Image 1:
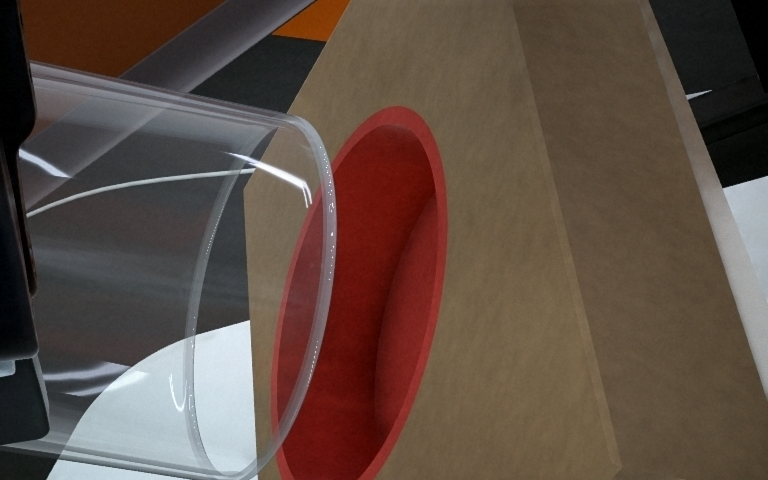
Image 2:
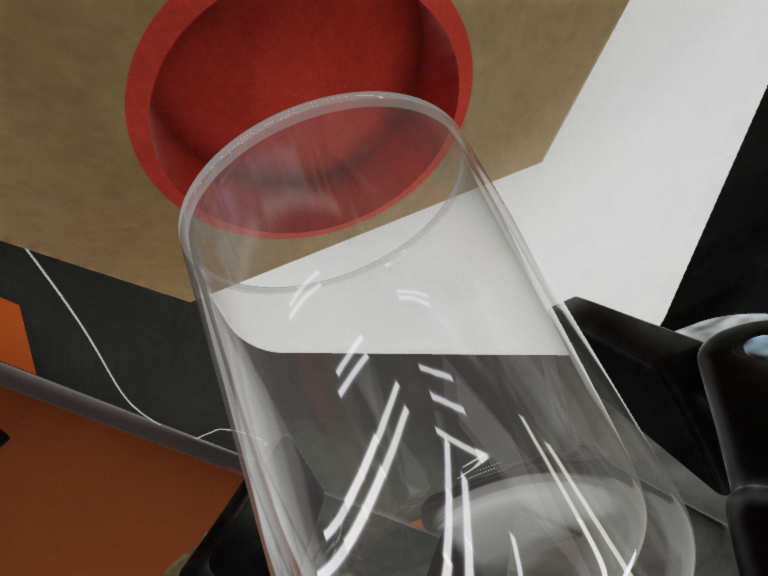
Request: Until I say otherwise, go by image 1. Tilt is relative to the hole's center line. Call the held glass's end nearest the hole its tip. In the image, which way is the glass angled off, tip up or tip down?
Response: Tip up

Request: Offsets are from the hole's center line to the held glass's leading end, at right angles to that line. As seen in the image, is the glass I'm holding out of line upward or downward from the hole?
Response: downward

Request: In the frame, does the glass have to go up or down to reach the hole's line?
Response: It has to go up in the frame.

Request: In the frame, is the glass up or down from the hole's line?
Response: It's down from the line in the frame.

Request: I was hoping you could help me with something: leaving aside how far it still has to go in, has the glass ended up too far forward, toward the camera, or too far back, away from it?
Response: back

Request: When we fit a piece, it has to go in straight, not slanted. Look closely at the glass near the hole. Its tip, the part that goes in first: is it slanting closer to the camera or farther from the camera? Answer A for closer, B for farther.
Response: B

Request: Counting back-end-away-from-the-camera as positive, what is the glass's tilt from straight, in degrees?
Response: -2 degrees
